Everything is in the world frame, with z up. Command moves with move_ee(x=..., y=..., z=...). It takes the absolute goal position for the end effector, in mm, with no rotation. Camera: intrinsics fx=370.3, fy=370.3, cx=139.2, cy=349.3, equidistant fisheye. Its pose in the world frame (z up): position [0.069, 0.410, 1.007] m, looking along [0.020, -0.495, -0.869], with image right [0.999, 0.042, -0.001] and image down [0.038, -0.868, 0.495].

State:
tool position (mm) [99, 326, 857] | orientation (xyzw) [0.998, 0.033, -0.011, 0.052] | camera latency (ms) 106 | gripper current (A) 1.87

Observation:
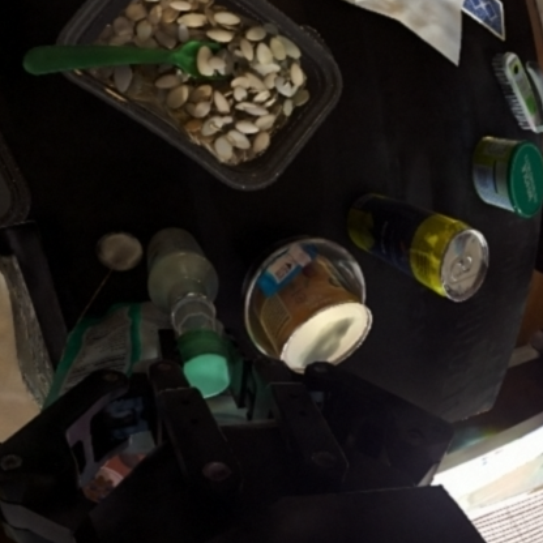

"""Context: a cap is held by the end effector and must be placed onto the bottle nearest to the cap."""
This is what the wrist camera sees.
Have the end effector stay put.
move_ee(x=99, y=326, z=857)

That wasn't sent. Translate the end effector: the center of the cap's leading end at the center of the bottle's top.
move_ee(x=102, y=324, z=832)
